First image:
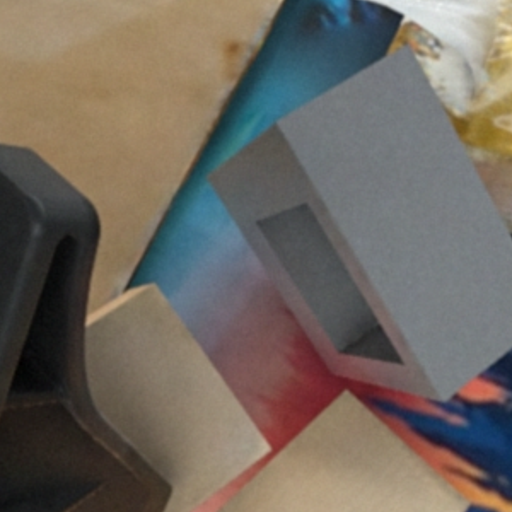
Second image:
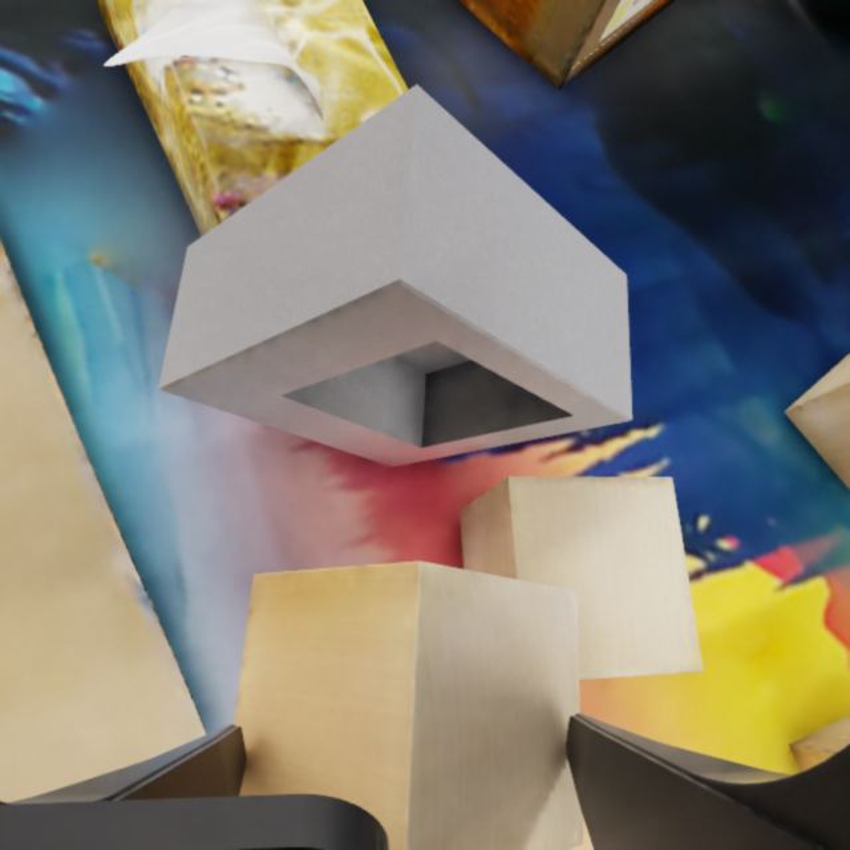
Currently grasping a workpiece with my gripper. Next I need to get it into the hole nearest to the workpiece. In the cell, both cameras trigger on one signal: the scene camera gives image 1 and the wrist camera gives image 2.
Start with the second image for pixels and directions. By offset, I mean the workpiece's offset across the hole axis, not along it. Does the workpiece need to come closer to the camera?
No.
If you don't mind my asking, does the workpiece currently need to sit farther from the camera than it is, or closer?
farther
